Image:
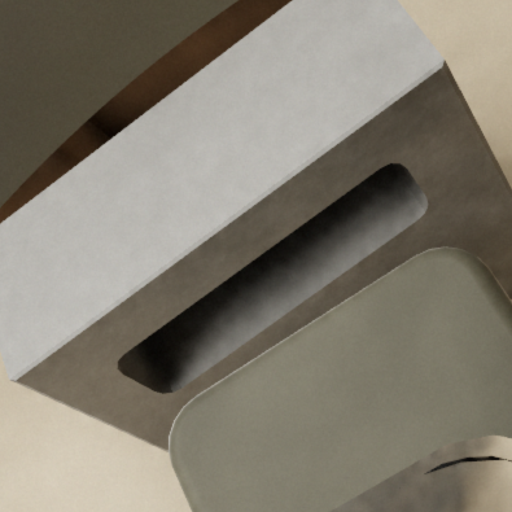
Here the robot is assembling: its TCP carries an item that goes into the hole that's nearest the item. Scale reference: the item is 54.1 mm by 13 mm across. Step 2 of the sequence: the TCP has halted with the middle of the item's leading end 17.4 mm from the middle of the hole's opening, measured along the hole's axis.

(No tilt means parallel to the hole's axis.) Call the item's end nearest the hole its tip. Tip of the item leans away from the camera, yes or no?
No
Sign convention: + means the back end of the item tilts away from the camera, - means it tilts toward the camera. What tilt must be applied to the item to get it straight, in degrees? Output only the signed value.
-5
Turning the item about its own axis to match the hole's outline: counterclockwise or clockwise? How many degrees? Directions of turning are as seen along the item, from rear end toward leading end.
Counterclockwise, 4°
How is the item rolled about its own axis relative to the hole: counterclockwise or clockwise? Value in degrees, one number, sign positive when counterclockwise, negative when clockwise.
-4
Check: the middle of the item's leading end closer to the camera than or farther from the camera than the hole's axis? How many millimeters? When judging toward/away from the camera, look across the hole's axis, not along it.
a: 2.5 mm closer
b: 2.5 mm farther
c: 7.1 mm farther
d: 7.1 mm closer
d
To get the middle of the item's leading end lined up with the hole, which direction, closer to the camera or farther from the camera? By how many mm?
Farther, 7.1 mm
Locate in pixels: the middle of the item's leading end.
(315, 336)
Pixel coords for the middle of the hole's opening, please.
(274, 285)
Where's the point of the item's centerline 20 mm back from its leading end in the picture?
(374, 445)
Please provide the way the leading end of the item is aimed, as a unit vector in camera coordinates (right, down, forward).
[-0.46, -0.79, 0.41]
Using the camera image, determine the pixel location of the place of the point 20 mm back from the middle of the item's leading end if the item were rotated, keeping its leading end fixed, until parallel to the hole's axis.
(372, 441)
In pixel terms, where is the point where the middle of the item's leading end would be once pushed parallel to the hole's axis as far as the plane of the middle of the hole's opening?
(271, 256)
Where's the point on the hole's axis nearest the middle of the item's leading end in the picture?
(316, 363)
